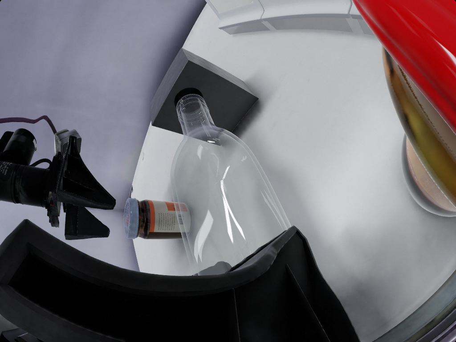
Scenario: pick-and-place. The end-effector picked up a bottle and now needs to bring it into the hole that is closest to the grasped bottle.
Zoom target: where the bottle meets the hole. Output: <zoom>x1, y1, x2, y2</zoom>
<zoom>130, 60, 280, 210</zoom>
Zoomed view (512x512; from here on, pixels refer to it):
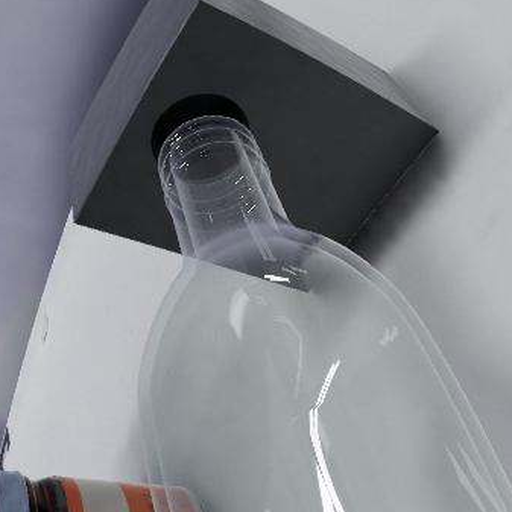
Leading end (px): (206, 154)
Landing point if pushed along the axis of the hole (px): (200, 137)
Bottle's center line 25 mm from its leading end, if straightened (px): (223, 201)
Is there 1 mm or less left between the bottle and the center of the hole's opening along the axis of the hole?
No
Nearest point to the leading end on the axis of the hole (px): (206, 154)
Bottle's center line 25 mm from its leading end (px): (224, 207)
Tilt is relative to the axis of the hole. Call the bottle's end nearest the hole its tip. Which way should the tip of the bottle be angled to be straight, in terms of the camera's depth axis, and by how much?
Away from the camera, 5°
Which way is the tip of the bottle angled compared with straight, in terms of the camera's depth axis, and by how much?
Toward the camera, 5°
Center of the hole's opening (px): (200, 138)
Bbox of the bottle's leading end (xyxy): [157, 113, 253, 192]
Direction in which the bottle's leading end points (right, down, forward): [-0.33, -0.80, 0.51]
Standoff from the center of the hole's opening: 10 mm
